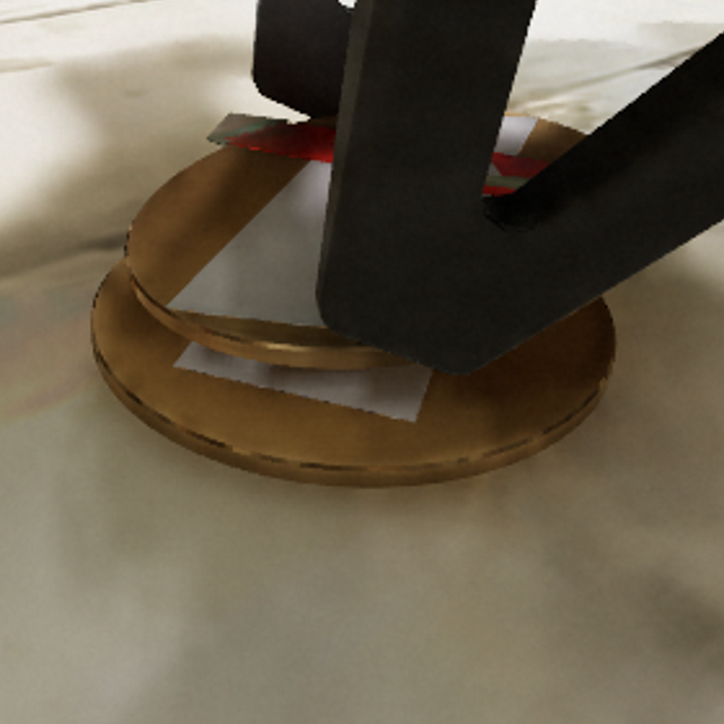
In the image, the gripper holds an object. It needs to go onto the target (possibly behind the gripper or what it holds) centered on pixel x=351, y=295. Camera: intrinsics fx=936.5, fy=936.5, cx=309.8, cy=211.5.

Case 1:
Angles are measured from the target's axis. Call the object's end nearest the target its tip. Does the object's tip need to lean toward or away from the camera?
It needs to lean toward the camera.
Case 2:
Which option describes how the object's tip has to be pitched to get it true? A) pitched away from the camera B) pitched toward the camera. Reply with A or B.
B
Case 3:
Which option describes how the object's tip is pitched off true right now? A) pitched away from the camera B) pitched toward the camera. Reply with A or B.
A
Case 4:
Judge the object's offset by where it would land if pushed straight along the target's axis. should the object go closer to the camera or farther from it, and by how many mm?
closer to the camera, 5.3 mm
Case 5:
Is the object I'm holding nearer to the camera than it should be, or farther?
It's farther than it should be.
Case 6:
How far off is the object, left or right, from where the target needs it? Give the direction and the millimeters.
2.6 mm right
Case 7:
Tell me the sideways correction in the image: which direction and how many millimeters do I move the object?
Left, 2.6 mm
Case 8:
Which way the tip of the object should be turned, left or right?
It should be turned to the left.
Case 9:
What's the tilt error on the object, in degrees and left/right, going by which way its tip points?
8° right
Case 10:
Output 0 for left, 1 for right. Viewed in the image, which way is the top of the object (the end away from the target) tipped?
0
